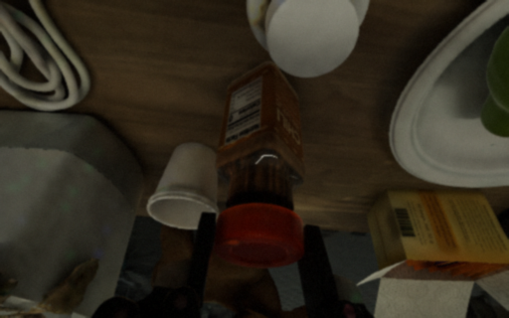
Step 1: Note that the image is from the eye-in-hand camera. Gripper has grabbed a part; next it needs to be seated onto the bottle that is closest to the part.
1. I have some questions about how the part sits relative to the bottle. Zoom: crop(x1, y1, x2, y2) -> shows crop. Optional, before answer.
crop(160, 140, 310, 290)
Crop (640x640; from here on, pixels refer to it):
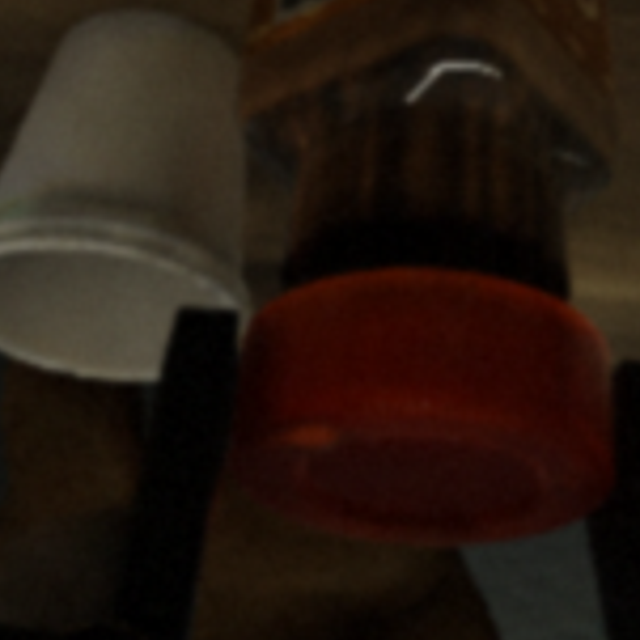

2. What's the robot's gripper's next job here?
Shift the part 1.7 mm to the far side. Then slide it straight on.
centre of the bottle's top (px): (424, 291)
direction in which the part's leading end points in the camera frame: [0.04, -0.77, 0.63]
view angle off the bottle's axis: 62 deg
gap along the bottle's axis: 10.3 mm
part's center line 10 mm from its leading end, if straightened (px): (422, 440)
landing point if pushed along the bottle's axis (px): (426, 284)
